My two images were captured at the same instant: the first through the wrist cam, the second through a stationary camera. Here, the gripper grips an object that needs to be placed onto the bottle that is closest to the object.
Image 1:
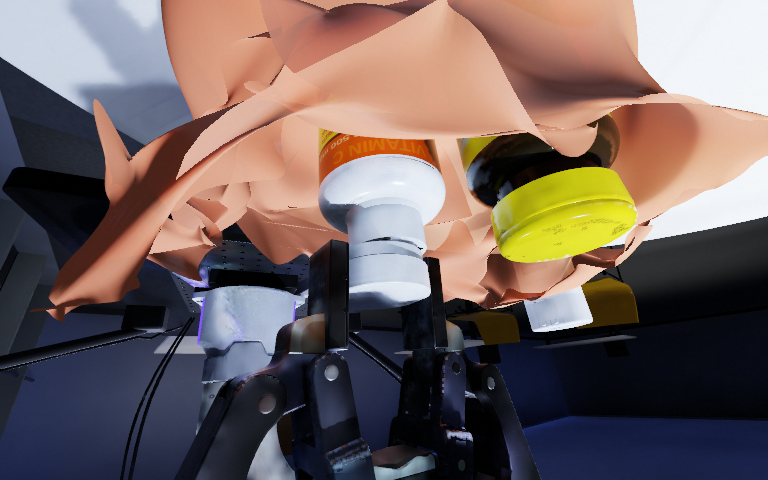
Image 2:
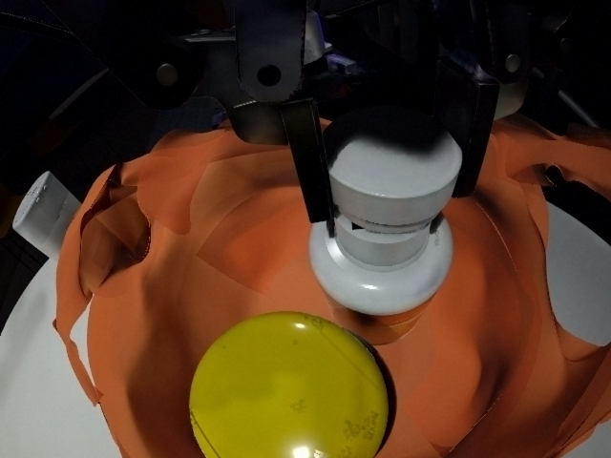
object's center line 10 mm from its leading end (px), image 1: x=379, y=282
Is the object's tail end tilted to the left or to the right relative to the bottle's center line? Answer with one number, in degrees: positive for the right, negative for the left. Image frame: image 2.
1
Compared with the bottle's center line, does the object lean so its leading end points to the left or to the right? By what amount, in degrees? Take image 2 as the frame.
1° left
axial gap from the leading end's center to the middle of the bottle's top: 2 mm
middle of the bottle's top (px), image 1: x=388, y=253
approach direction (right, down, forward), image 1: [-0.10, -0.91, 0.41]
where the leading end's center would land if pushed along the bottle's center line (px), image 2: x=388, y=187
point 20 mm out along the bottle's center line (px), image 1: x=393, y=300
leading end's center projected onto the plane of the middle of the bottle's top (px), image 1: x=377, y=255
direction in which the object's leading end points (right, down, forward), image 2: [0.18, 0.56, 0.81]
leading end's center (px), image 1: x=378, y=259
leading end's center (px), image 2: x=388, y=183
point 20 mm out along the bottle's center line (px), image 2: x=384, y=146
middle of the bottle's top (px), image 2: x=383, y=197
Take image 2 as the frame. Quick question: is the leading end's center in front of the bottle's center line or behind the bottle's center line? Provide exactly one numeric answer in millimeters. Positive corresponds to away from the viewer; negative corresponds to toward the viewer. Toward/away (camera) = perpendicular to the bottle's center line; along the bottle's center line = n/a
4
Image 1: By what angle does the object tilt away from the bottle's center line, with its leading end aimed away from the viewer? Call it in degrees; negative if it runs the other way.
1
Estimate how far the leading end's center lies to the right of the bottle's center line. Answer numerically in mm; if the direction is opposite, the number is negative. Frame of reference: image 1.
-4
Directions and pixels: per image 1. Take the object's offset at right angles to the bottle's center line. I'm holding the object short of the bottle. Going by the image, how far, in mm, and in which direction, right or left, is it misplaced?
4 mm, left
